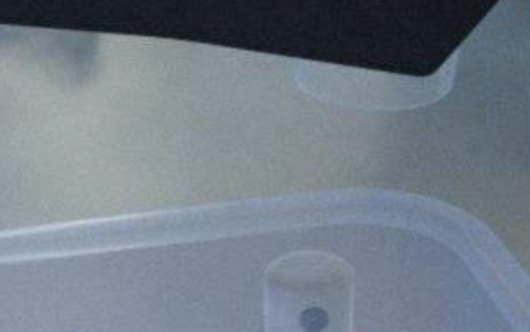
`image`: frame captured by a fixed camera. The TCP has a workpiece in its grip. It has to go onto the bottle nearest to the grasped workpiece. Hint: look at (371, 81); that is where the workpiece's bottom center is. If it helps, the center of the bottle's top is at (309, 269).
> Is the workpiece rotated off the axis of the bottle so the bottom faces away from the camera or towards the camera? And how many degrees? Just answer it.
away, 1 degree
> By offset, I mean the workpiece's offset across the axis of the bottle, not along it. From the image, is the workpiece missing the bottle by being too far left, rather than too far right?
No
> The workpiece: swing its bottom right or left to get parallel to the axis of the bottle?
right
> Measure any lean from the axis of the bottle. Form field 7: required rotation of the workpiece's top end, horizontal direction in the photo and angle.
Left, 4°
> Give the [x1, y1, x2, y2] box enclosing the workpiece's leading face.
[292, 52, 452, 113]
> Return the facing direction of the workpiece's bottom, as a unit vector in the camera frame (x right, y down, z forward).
[0.06, 0.83, 0.56]
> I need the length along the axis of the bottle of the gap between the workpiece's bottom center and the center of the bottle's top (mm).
31 mm
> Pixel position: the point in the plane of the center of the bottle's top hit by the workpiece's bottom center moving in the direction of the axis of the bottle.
(362, 268)
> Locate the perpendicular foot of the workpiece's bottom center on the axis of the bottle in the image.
(313, 84)
